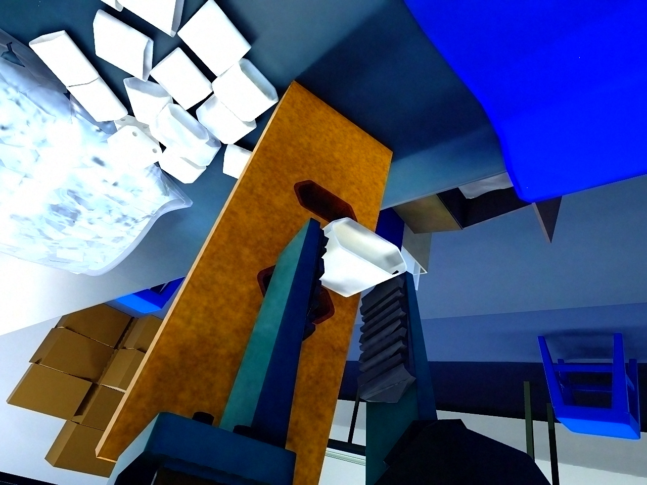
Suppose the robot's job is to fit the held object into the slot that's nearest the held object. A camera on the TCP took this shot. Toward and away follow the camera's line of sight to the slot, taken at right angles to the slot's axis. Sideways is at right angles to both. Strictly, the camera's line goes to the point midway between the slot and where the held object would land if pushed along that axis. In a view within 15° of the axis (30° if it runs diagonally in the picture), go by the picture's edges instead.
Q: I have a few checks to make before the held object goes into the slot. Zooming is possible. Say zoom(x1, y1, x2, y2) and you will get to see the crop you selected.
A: zoom(220, 190, 430, 400)
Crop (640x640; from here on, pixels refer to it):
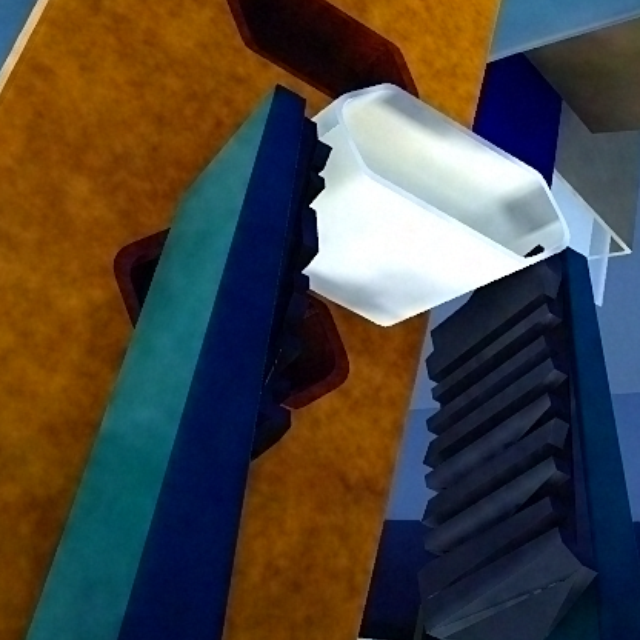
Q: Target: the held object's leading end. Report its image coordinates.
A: (325, 251)
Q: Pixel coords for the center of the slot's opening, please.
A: (236, 317)
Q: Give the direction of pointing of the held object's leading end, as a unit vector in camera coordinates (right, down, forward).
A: [-0.50, 0.36, 0.78]
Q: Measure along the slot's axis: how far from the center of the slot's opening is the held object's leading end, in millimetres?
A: 29.7 mm
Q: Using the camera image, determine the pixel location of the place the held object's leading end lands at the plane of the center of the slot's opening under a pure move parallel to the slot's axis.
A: (230, 303)
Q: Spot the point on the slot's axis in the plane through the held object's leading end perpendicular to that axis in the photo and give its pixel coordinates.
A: (331, 267)
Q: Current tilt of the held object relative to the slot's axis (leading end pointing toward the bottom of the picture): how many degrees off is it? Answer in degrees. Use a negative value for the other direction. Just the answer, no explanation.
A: 1
